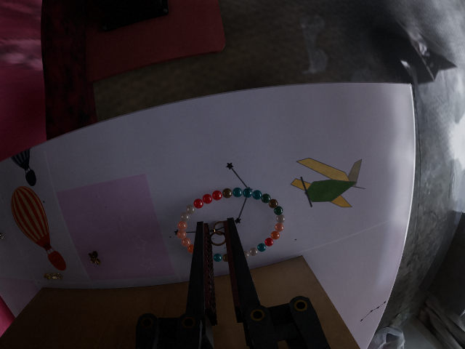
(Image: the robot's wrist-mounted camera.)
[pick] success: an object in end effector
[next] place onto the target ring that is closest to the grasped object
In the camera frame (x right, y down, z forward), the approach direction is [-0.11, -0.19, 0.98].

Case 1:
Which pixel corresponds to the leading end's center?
(217, 237)
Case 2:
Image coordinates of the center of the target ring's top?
(221, 229)
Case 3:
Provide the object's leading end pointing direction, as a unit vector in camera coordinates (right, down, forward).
[-0.09, -0.27, 0.96]
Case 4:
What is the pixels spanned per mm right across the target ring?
1.2
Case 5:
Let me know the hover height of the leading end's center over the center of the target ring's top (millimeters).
16.0
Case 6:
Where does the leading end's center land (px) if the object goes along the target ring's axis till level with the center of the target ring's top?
(216, 228)
